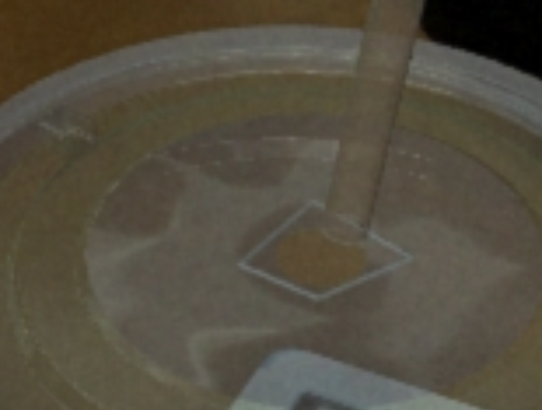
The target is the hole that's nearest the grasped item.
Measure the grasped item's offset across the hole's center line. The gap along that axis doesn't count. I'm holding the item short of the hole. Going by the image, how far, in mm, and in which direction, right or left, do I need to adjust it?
1.8 mm, left
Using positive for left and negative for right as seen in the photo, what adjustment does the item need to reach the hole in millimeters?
+1.8 mm
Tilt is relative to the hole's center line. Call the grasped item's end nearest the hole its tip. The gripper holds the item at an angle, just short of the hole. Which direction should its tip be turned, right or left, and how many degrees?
Right, 9 degrees
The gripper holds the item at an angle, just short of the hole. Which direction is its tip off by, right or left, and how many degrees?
Left, 9 degrees
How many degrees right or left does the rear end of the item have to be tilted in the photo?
9° left.
